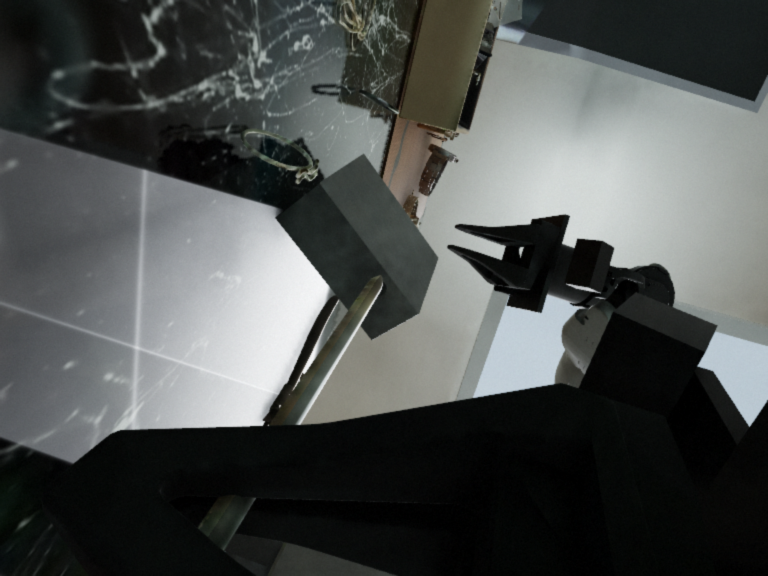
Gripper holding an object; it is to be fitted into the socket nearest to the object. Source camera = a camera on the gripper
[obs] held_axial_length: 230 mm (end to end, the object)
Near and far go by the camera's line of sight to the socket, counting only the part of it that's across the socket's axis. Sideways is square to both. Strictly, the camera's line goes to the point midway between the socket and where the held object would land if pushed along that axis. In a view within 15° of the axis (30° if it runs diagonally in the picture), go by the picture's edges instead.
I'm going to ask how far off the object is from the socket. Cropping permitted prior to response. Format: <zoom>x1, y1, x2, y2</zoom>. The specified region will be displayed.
<zoom>330, 210, 430, 310</zoom>
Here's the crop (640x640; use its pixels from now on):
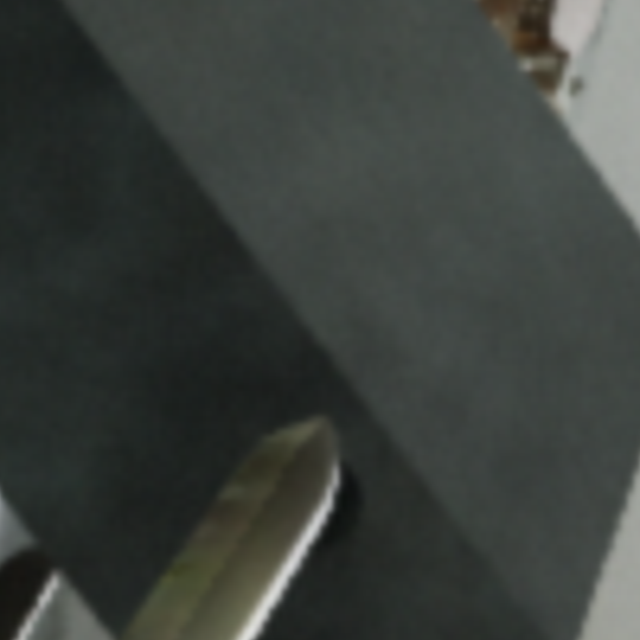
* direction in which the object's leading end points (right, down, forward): [0.21, -0.37, 0.90]
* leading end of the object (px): [323, 425]
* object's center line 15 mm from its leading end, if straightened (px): [252, 546]
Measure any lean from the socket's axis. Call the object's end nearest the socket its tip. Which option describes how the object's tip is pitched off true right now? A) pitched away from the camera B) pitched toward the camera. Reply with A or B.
A
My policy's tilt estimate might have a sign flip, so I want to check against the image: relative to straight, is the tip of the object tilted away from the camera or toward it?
The tip is tilted away from the camera.
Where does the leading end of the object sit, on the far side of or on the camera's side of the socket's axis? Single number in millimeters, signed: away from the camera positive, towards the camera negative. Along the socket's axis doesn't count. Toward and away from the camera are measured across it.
-7
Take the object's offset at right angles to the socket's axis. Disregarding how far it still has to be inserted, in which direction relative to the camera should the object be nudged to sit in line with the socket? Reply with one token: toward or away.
away
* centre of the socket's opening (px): [306, 498]
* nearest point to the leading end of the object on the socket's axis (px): [285, 535]
